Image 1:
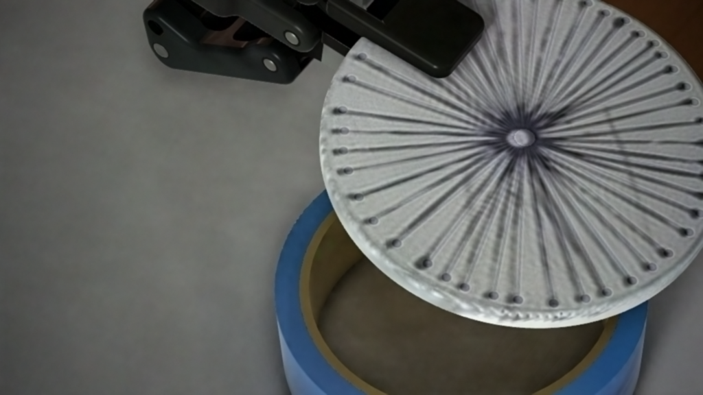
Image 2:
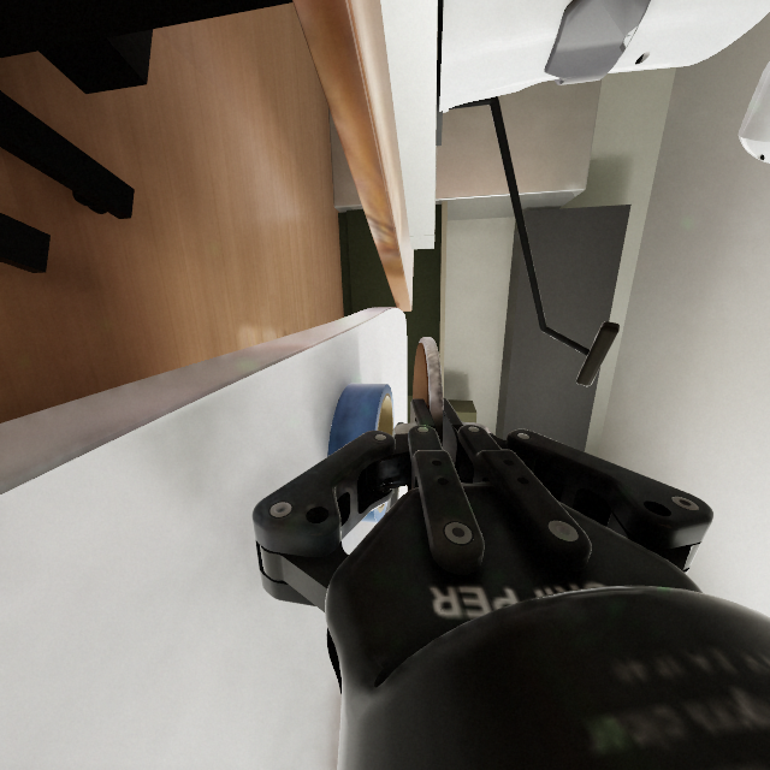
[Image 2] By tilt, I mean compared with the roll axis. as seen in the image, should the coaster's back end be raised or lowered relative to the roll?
it should be lowered.
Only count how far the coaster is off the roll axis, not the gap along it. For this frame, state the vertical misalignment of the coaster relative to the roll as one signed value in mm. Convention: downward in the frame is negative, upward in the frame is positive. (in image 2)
+25.1 mm
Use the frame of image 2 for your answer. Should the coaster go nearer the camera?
No
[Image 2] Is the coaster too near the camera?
Yes
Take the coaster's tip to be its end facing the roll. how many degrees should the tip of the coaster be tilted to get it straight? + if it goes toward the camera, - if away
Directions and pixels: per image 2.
-8.2°
